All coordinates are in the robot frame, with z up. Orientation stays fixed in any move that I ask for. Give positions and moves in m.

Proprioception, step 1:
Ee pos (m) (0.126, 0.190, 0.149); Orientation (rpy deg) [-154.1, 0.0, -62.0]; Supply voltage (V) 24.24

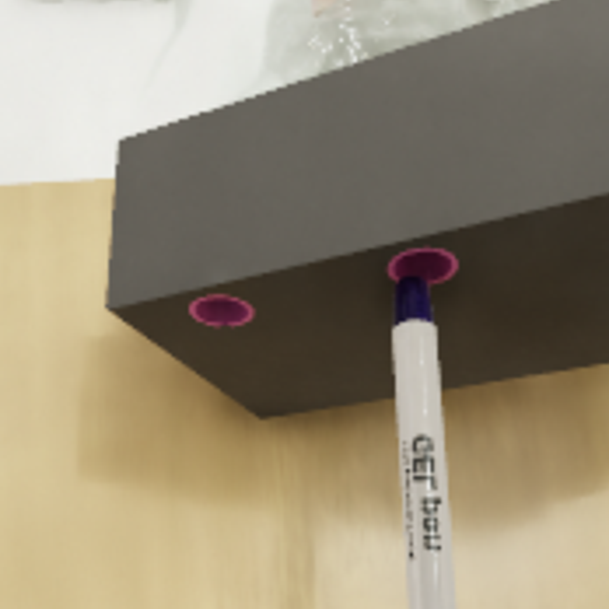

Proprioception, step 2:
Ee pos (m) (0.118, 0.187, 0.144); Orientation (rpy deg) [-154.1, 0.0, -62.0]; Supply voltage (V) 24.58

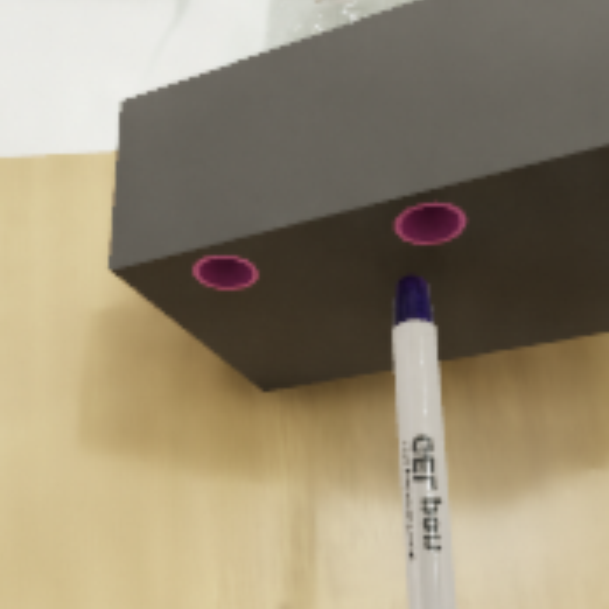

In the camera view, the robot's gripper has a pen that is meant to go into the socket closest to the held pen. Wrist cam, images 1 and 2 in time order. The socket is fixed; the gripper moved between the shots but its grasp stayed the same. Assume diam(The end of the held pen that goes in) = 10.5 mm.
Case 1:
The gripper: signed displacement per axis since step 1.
(-0.008, -0.003, -0.005)
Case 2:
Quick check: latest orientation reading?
[-154.1, 0.0, -62.0]
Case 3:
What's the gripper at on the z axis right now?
0.144 m
